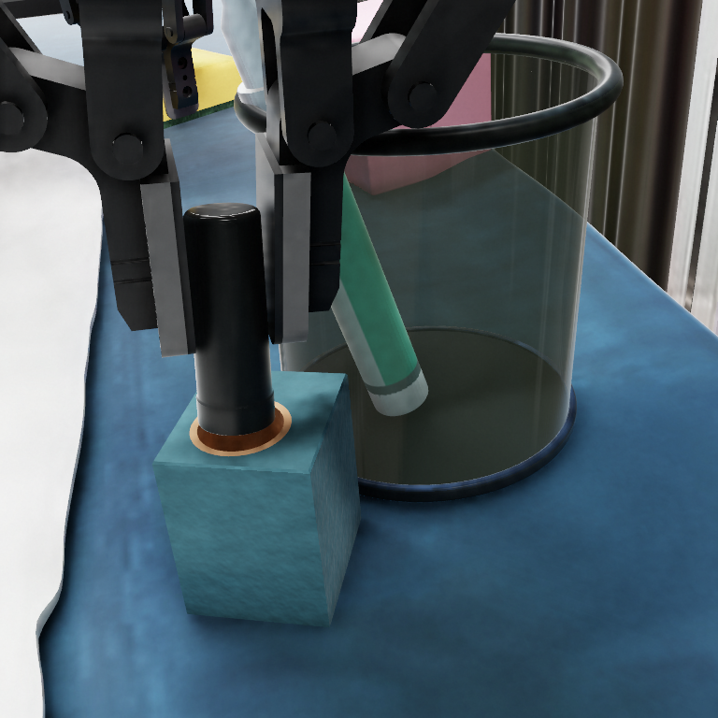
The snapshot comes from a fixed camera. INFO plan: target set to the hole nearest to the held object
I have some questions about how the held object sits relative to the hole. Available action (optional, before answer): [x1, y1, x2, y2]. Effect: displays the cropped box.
[30, 130, 370, 470]
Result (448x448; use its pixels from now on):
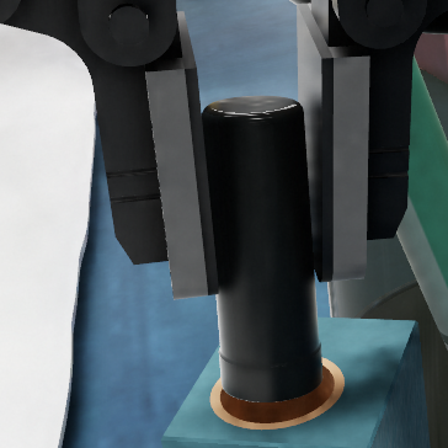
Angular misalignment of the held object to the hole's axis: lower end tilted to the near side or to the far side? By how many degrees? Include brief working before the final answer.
If it were straight, the held object would be seen about 57° from end-on
It's seen about 66° from end-on
Its back end leans 66 - 57 = 9° to the far side, so its lower end points to the near side
Final answer: 9° to the near side
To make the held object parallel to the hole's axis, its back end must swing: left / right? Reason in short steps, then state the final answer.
Lower end at x=272, y=381
30 mm back along its center line: x=259, y=199
If it were straight, that would be at x=243, y=212
The difference has a component of 17.6 px right
At about 6.81 px/mm, that's 17.6 / 6.81 = 2.6 mm
Its back end leans asin(2.6 / 30) = 5° that way, so its lower end points left
Final answer: left
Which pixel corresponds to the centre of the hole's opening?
x=277, y=389
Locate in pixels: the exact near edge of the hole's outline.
x=283, y=421
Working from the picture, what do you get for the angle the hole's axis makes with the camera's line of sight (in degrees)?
56
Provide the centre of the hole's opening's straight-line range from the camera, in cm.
19.9 cm
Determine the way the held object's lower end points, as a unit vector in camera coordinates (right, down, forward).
[0.02, 0.93, 0.36]
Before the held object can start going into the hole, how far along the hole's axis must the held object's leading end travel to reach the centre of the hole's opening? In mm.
1.5 mm
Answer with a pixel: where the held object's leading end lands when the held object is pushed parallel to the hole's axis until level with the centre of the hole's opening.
x=274, y=389
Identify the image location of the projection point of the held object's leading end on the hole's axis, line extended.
x=276, y=381
